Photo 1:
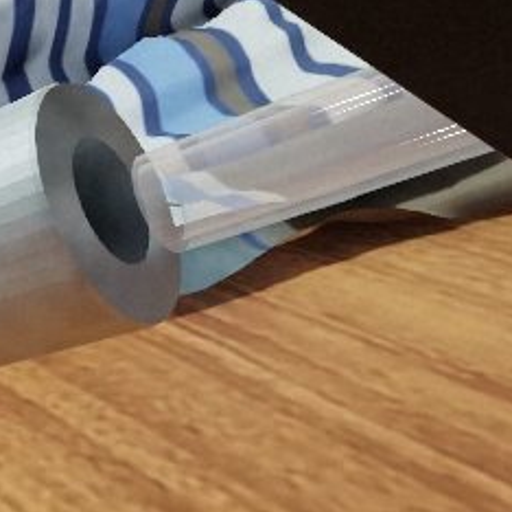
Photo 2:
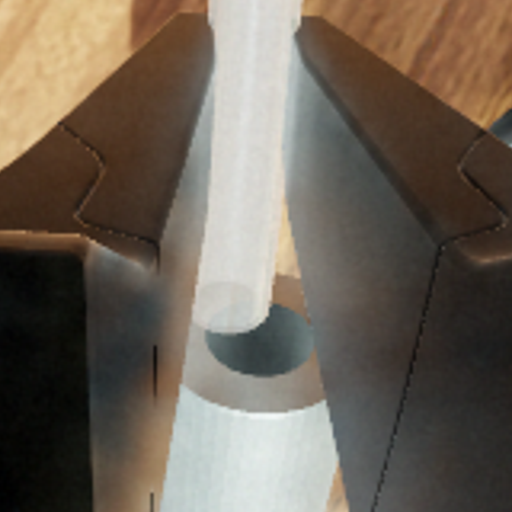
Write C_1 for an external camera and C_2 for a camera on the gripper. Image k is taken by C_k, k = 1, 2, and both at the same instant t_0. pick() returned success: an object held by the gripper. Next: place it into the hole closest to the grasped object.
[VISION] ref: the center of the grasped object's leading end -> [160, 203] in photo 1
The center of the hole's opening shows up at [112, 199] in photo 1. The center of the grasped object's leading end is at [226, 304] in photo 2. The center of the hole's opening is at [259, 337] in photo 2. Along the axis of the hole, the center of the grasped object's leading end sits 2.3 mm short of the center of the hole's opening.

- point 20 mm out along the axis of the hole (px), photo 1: [319, 123]
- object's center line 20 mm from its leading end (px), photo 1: [370, 128]
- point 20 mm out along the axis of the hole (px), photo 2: [276, 215]
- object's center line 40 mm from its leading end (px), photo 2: [253, 28]
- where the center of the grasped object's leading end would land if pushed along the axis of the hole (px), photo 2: [225, 317]
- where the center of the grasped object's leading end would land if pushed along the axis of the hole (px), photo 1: [140, 210]

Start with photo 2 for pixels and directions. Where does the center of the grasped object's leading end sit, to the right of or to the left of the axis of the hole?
left

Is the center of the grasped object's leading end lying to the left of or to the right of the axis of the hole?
left

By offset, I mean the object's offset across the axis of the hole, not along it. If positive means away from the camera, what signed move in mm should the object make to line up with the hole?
-3 mm

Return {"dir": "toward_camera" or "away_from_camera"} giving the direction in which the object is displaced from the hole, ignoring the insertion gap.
{"dir": "away_from_camera"}

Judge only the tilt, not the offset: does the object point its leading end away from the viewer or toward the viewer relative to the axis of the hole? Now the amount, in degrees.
0°
